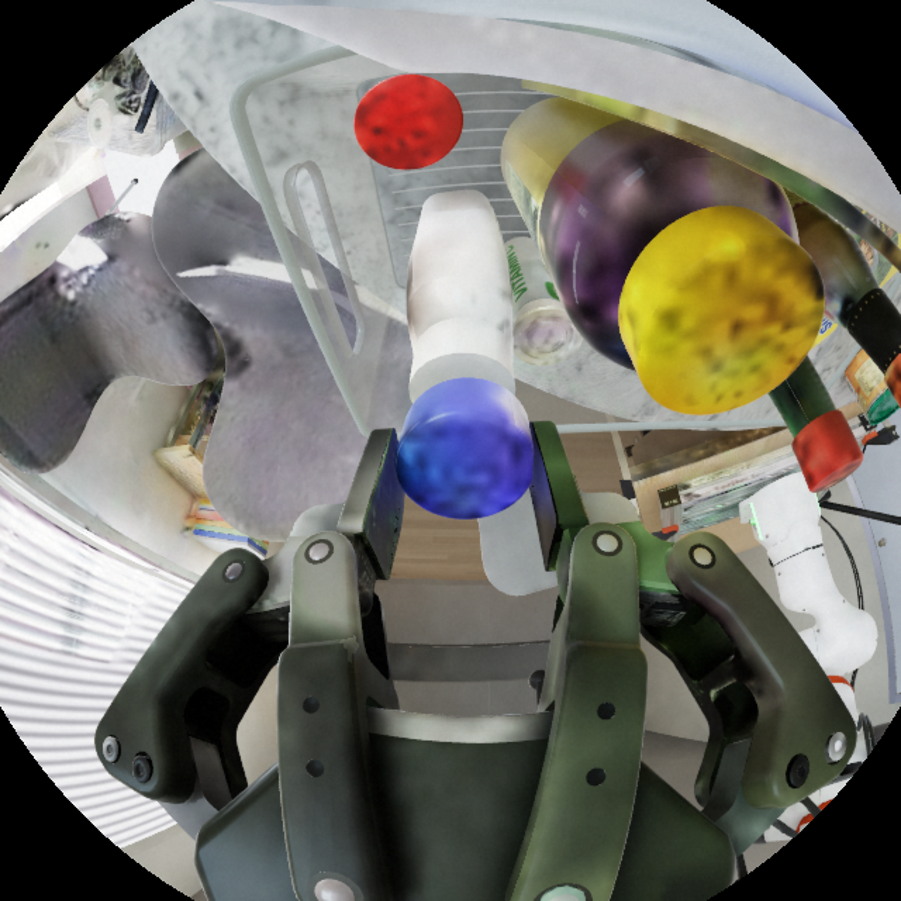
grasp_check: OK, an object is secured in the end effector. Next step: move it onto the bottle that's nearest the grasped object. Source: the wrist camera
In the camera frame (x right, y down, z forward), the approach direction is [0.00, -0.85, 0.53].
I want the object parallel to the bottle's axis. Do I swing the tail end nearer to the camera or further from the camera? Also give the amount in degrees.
further, 18 degrees
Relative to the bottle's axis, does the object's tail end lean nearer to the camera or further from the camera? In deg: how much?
nearer, 18 degrees
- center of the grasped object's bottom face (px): (466, 435)
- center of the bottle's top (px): (462, 394)
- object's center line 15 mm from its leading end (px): (465, 469)
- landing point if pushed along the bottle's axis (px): (465, 394)
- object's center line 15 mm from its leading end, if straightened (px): (467, 479)
